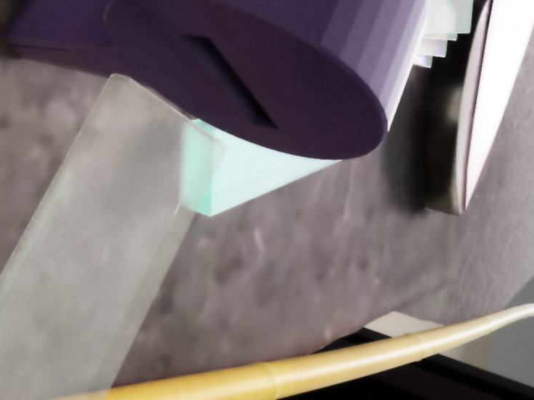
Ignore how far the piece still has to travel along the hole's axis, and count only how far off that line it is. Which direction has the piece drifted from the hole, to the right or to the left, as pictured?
It has drifted to the left.

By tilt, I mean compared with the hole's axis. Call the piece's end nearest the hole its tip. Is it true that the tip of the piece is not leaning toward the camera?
No

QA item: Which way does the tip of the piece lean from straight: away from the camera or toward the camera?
The tip leans 9° toward the camera.

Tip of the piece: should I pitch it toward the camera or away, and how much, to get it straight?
Away, 9°

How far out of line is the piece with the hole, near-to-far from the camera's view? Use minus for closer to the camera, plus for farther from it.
+4.5 mm

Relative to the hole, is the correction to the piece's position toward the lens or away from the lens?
Toward the lens

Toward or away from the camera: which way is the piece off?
Away from the camera
